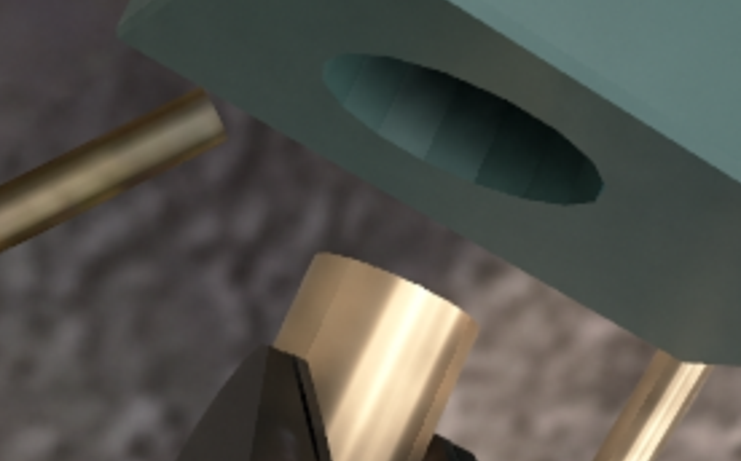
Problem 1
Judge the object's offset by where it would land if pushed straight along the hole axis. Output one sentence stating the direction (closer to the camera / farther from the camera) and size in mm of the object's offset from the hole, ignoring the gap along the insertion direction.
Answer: The object is 2 mm farther from the camera.

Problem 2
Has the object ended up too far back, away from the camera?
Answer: Yes

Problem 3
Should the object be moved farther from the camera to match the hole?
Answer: No
